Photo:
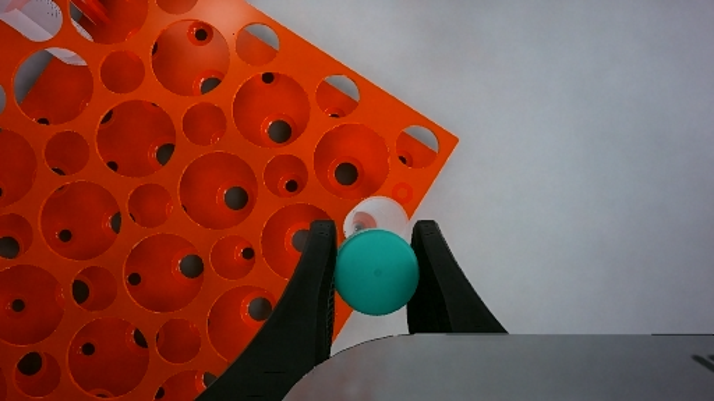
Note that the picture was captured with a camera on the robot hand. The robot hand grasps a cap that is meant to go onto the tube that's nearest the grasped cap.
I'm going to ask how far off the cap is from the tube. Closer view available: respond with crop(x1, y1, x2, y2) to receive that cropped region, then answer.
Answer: crop(290, 170, 520, 400)
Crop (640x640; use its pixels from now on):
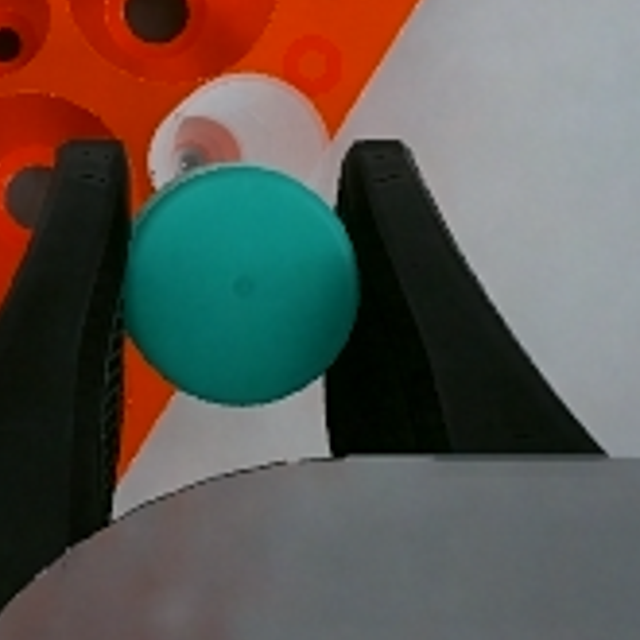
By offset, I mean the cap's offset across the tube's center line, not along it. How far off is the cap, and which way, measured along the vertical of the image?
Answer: 11.4 mm toward the bottom
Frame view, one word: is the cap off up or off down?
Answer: down
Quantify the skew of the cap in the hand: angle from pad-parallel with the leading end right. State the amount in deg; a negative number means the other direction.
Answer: -1
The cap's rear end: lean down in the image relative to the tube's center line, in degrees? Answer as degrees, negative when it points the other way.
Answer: 0
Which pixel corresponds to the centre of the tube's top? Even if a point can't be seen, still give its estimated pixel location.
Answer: (248, 156)
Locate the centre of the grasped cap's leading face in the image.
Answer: (233, 280)
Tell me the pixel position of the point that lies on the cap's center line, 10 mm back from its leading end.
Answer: (241, 286)
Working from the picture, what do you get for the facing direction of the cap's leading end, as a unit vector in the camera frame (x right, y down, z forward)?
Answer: [-0.04, 0.06, 1.00]
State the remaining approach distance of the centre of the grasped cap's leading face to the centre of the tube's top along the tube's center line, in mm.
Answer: Can't tell exactly from nearly end-on: about 14 to 32 mm. A side view would help.
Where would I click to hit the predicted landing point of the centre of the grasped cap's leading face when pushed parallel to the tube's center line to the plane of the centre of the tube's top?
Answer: (218, 270)
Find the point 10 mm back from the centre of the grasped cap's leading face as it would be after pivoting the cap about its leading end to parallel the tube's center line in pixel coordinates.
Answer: (243, 287)
